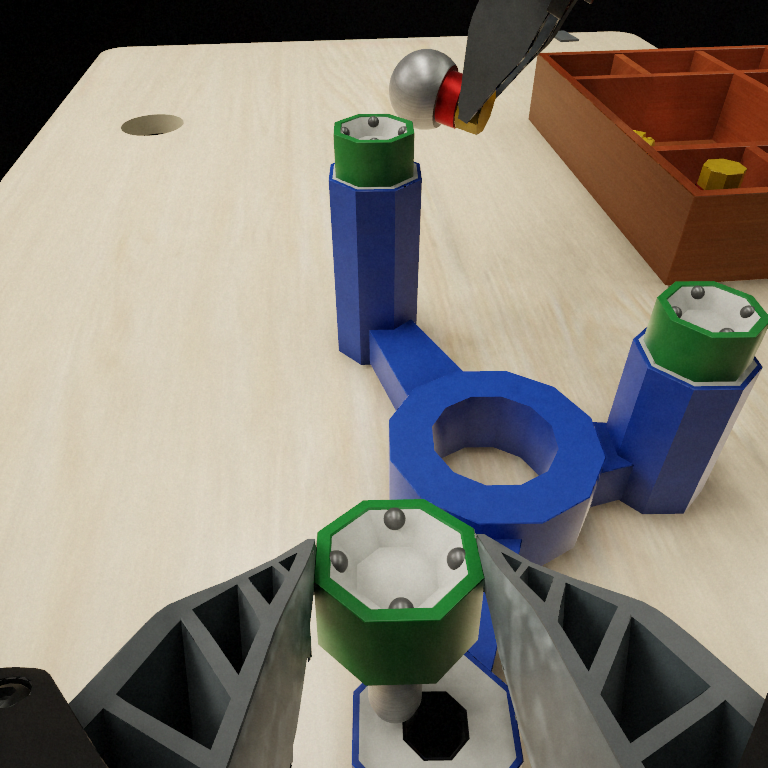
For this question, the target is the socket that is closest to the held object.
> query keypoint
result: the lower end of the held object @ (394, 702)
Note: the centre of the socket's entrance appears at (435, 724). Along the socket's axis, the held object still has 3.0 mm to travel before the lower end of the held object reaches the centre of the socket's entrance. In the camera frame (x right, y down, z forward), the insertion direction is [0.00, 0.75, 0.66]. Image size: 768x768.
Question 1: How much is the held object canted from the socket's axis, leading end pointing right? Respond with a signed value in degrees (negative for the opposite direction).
1
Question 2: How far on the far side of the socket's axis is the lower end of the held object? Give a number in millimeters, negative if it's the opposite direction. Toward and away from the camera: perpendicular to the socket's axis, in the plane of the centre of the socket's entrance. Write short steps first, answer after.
Leading end at (394, 702), socket at (435, 724)
Gap along the axis ≈ 3.0 mm
Pushed straight in, it lands at (394, 708)
Its miss has a component of 11.4 px away from the camera
Scale that way ≈ 4.75 px/mm
Offset = 11.4 / 4.75 = 2.4 mm
Answer: 2.4
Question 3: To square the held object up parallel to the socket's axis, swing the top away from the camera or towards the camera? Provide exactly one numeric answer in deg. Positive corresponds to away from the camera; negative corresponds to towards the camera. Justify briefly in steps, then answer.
Leading end at (394, 702)
30 mm back along its center line: (396, 609)
If it were straight, that would be at (396, 633)
The difference has a component of 25.9 px away from the camera
At about 4.88 px/mm, that's 25.9 / 4.88 = 5.3 mm
Its top leans asin(5.3 / 30) = 10° that way, so its leading end points towards the camera
Answer: -10
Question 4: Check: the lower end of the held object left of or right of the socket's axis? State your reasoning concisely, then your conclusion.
Leading end at (394, 702), socket at (435, 724)
Gap along the axis ≈ 3.0 mm
Pushed straight in, it lands at (394, 708)
Its miss has a component of 41.5 px left
Scale that way ≈ 4.58 px/mm
Offset = 41.5 / 4.58 = 9.1 mm
Answer: Left
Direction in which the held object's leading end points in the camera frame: [0.00, 0.86, 0.51]
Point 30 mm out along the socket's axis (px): (443, 659)
